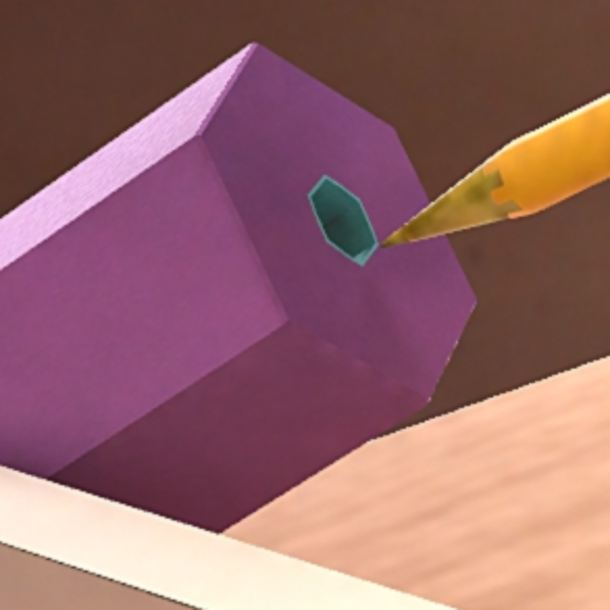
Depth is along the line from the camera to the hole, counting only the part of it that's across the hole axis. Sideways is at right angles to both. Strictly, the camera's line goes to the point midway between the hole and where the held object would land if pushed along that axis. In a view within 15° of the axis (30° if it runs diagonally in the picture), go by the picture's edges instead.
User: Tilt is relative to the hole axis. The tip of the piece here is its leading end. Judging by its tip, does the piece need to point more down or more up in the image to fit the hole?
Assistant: down
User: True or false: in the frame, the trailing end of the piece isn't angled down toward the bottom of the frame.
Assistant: False
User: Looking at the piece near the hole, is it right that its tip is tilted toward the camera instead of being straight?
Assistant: Yes
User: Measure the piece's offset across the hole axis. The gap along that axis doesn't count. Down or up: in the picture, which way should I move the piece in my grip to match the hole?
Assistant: up
